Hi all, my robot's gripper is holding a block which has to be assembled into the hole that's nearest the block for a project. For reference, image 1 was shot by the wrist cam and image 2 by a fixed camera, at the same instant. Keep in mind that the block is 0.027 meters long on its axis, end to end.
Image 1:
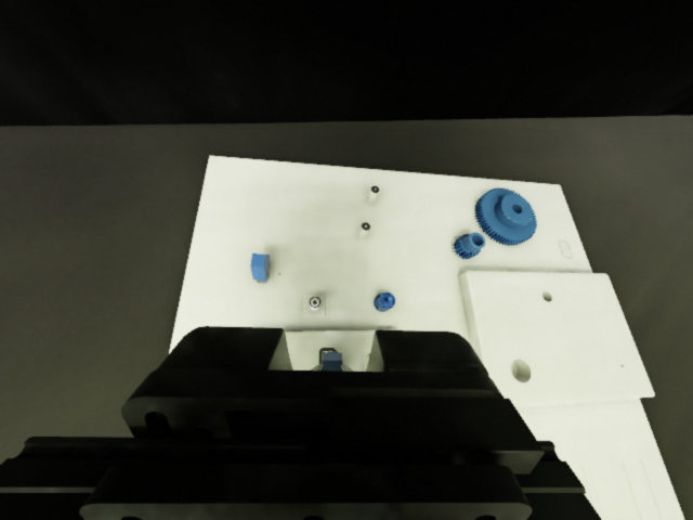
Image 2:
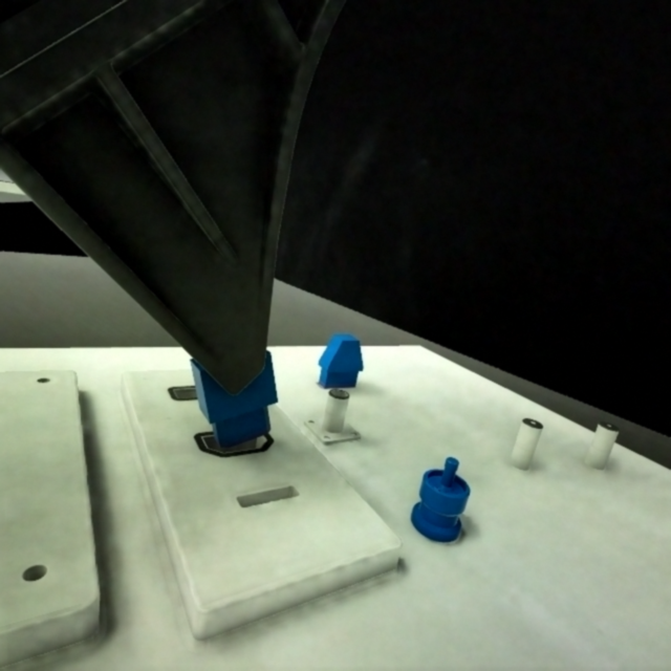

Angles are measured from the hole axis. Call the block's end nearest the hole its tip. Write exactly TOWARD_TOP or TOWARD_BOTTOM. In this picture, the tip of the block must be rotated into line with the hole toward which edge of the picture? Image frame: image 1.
TOWARD_BOTTOM

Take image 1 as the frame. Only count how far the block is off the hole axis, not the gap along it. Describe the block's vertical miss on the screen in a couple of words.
Too far up

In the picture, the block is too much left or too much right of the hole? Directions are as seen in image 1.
Too much right

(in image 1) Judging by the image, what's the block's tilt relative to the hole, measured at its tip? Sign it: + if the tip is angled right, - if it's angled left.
6°

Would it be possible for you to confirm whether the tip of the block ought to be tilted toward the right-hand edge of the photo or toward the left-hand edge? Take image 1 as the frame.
It ought to be tilted toward the left-hand edge.
